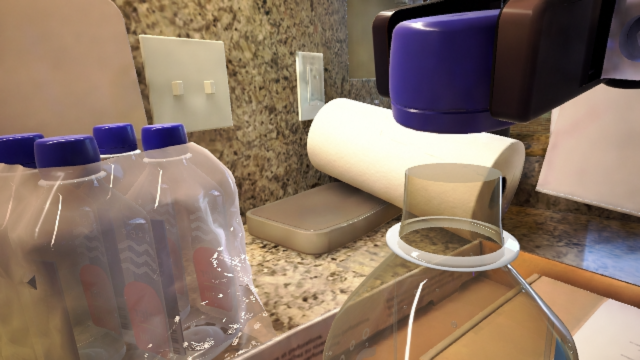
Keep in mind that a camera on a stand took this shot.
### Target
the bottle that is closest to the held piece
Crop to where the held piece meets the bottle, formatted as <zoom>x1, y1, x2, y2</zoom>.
<zoom>310, 0, 600, 290</zoom>
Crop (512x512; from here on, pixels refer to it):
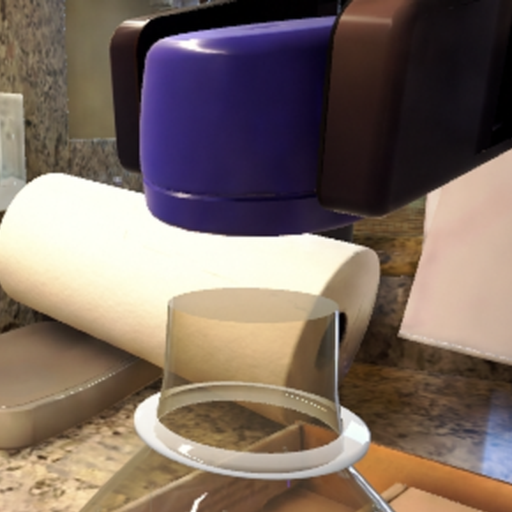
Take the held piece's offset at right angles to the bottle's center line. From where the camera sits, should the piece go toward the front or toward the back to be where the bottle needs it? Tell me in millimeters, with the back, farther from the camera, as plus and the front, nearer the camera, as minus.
+2.7 mm
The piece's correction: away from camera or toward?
Away from the camera.
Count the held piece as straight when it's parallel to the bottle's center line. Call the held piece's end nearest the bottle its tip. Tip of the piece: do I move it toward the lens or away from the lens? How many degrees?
Toward the lens, 11°
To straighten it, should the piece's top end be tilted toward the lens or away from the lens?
Away from the lens, 11 degrees.
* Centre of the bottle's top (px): [249, 302]
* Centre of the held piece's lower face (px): [257, 203]
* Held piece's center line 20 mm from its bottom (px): [264, 43]
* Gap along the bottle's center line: 14.4 mm
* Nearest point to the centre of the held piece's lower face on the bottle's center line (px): [253, 201]
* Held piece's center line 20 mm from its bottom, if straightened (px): [263, 44]
